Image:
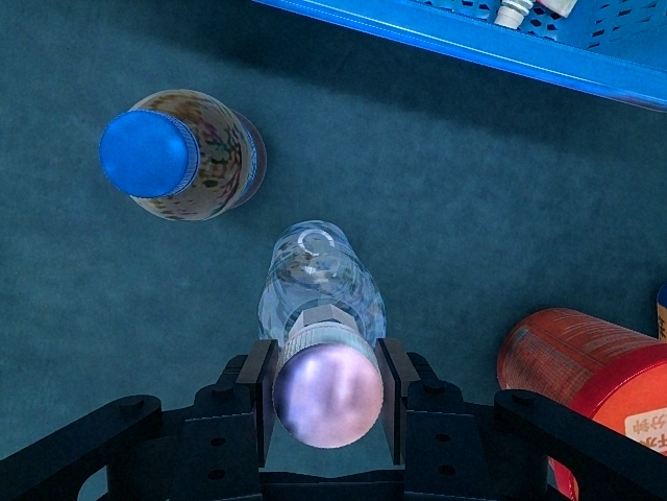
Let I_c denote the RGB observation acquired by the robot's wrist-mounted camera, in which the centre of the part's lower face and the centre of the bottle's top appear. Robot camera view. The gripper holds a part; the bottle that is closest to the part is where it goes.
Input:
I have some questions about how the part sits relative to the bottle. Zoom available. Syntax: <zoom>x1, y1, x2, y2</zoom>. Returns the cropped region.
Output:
<zoom>220, 260, 410, 450</zoom>
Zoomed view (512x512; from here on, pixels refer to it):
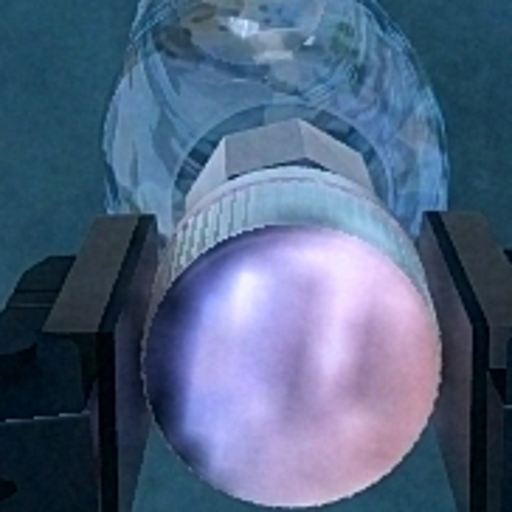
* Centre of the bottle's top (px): (289, 258)
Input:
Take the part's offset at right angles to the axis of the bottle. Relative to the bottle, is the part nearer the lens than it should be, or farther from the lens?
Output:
Farther
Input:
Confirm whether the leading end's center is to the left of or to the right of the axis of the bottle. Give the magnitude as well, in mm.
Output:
0.5 mm left
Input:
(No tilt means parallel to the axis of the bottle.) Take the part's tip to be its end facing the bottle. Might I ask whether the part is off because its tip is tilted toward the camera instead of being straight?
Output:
No
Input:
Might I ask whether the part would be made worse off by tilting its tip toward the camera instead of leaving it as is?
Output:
No
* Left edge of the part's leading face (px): (155, 317)
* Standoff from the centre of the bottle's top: 9.9 mm
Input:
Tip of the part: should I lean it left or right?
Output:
Left.
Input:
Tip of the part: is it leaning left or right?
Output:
Right.
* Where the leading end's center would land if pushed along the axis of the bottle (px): (286, 265)
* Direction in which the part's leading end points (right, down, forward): [-0.02, -0.10, 0.99]
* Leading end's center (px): (290, 299)
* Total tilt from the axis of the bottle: 6°
